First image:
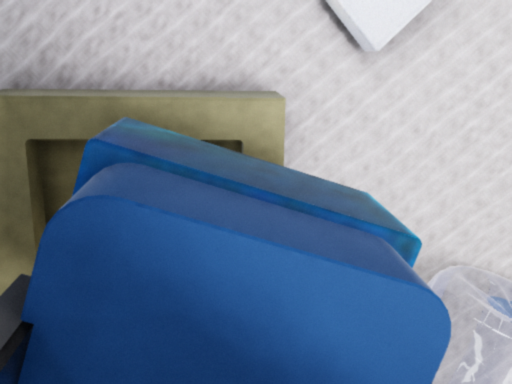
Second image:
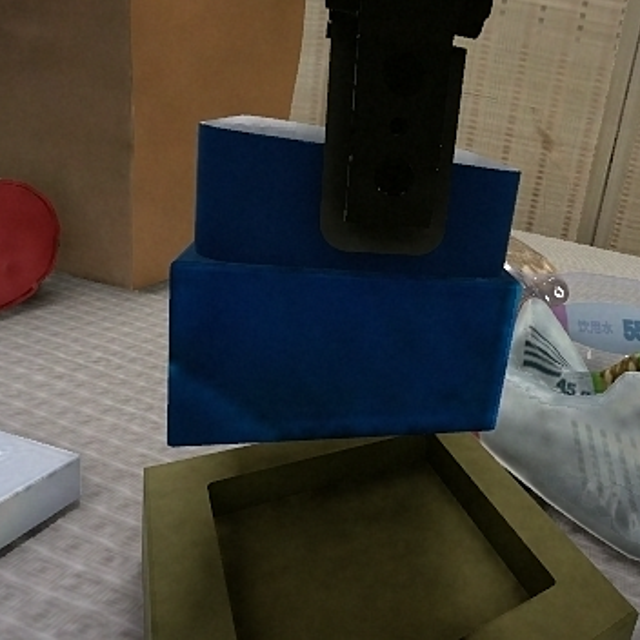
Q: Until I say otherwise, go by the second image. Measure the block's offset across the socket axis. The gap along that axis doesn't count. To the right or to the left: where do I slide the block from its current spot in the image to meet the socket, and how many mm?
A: To the right, 13.2 mm

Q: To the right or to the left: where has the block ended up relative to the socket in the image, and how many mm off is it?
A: To the left, 13.2 mm

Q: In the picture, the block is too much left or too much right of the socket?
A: Too much left

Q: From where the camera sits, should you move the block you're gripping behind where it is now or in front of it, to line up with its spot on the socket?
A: In front

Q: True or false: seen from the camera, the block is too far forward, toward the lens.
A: False

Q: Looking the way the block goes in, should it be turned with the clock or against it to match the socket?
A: Against it

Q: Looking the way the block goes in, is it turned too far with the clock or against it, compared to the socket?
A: With it

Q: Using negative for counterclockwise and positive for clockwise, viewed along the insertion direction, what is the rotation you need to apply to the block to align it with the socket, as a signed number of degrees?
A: -18°
